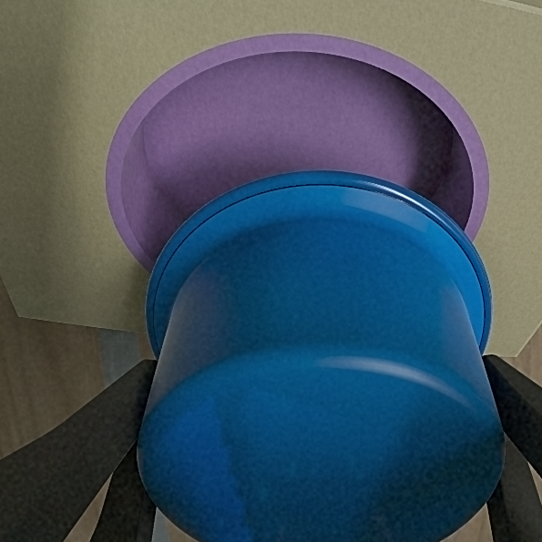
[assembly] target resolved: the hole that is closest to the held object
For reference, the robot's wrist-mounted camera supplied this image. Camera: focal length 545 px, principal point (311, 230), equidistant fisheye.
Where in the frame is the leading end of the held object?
(319, 332)
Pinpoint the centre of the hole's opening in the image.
(296, 214)
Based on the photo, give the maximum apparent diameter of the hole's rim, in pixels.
352
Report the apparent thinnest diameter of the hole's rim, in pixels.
266
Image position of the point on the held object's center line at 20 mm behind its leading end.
(320, 391)
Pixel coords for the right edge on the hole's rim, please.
(470, 214)
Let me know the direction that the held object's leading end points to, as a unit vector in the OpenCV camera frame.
[0.00, -0.46, 0.89]
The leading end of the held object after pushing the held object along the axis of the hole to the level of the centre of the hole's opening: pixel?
(318, 269)
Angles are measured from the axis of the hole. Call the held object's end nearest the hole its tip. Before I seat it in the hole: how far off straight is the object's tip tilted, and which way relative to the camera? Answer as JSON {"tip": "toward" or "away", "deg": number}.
{"tip": "away", "deg": 17}
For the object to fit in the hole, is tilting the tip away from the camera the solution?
No
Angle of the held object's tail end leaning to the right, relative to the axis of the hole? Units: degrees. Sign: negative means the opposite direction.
0
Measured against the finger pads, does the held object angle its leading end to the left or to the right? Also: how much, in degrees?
0°
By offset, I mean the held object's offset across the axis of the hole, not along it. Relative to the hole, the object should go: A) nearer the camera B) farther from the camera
A
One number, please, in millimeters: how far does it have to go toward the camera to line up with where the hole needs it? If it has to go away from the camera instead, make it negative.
+19.4 mm
